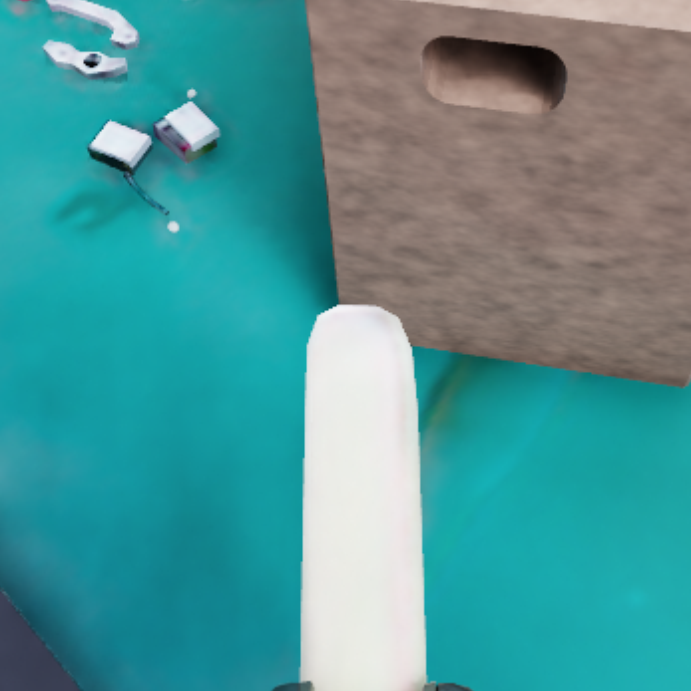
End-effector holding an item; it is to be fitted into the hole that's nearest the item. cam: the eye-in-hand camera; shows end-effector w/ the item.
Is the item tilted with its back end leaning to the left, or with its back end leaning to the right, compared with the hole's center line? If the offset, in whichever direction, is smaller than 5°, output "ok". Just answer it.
Right
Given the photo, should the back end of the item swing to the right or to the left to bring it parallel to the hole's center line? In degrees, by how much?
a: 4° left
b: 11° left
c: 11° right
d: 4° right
b
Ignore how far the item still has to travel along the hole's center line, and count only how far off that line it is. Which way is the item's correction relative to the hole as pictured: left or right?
Right
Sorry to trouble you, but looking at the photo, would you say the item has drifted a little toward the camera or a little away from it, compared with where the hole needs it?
away
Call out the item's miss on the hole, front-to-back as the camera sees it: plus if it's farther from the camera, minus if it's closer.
+3 mm
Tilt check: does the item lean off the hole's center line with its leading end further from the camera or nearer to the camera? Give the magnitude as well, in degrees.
Nearer, 10°
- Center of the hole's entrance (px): (492, 76)
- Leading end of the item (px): (358, 309)
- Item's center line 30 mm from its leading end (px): (358, 643)
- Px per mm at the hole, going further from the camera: 6.1
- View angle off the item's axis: 74°
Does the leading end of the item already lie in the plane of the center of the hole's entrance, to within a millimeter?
No
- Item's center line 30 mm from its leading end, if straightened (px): (289, 629)
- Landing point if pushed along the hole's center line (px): (407, 78)
